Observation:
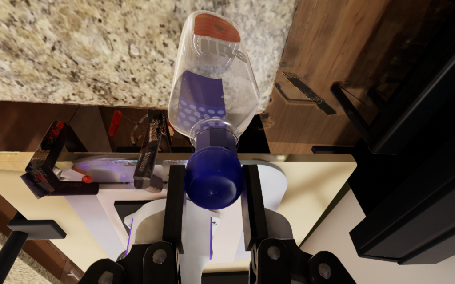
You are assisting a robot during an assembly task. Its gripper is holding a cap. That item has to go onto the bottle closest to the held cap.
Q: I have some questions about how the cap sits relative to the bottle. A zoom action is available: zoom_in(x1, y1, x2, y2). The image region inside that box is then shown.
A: zoom_in(160, 120, 260, 220)
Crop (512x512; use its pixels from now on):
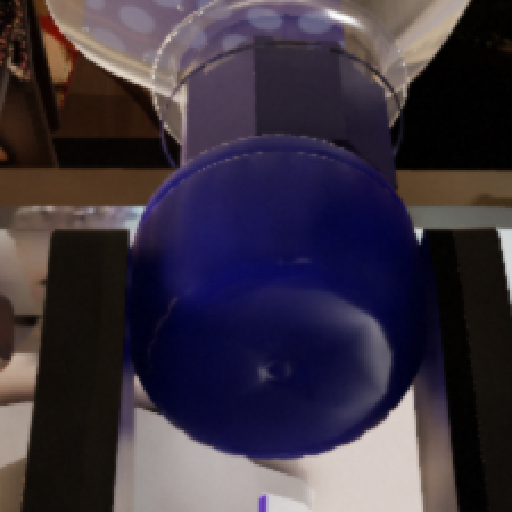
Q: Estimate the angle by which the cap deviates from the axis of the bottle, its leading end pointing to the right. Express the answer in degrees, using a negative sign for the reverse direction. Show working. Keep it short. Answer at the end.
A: Leading end at x=274, y=246
20 mm back along its center line: x=281, y=367
If it were straight, that would be at x=280, y=400
The difference has a component of 2.7 px to the right
At about 10.04 px/mm, that's 2.7 / 10.04 = 0.3 mm
Its rear end leans asin(0.3 / 20) = 1° that way, so its leading end points to the left
Final answer: -1
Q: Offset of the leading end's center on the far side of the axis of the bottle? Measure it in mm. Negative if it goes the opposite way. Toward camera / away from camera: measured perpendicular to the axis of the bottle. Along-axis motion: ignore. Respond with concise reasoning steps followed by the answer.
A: Leading end at x=274, y=246, bottle at x=286, y=209
Gap along the axis ≈ 7.0 mm
Pushed straight on, it lands at x=272, y=199
Its miss has a component of 11.4 px nearer to the camera
Scale that way ≈ 5.56 px/mm
Offset = 11.4 / 5.56 = 2.1 mm
Final answer: -2.1
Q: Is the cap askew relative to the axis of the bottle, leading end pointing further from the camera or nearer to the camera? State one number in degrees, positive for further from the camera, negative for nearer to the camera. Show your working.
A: If it were straight, the cap would be seen about 51° from end-on
It's seen about 37° from end-on
Its rear end leans 51 - 37 = 14° nearer to the camera, so its leading end points further from the camera
Final answer: 14
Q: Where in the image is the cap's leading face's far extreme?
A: x=280, y=350
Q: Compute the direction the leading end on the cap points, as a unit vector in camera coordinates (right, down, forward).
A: [-0.09, -0.51, 0.86]
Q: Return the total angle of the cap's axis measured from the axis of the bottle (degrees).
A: 14°
